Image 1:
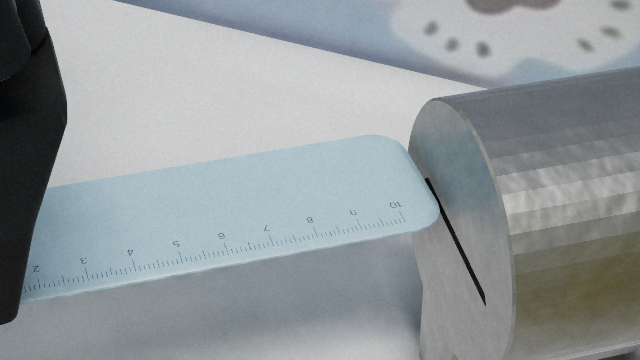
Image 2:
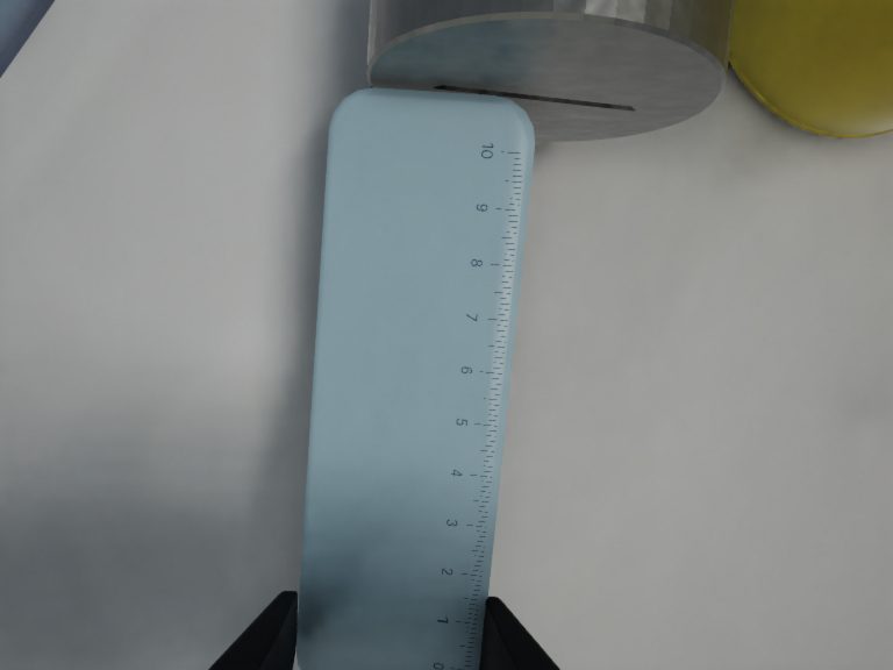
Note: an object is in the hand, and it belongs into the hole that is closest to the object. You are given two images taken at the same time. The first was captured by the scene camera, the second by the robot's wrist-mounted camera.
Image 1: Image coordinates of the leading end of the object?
(421, 173)

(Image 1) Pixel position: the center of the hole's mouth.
(454, 237)

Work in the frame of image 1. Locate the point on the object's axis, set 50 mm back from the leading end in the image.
(210, 210)

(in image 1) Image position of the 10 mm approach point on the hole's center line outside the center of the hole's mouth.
(412, 245)

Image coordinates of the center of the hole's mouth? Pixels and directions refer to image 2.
(537, 98)

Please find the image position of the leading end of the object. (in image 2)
(434, 90)

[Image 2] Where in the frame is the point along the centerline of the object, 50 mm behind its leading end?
(411, 363)

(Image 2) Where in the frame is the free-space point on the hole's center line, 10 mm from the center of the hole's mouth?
(532, 153)

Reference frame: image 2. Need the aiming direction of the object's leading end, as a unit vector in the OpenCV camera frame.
[0.09, -0.99, -0.11]

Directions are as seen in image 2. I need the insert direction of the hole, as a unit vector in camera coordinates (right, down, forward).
[0.08, -0.99, -0.10]

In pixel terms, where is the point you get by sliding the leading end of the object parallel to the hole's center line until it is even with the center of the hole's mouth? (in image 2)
(434, 84)

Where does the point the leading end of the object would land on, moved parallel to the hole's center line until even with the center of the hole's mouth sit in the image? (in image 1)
(426, 172)

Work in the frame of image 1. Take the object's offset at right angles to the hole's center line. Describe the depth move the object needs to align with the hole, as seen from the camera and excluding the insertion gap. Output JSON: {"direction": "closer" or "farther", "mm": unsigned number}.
{"direction": "closer", "mm": 11.4}

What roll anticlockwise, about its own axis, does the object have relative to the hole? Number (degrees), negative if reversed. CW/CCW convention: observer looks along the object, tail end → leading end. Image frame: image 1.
10

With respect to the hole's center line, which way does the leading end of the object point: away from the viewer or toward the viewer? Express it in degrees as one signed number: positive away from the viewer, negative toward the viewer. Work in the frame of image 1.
-1

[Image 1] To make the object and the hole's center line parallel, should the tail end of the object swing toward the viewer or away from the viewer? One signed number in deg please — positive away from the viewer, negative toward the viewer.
-1

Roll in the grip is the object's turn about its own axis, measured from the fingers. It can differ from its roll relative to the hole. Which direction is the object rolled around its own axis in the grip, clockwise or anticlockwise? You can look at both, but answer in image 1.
anticlockwise

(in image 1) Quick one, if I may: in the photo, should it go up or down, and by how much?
Down, 15.6 mm

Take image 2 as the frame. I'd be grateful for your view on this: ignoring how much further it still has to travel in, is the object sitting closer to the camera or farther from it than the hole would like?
closer

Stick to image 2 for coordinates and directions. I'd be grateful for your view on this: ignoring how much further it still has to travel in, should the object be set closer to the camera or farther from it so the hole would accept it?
farther
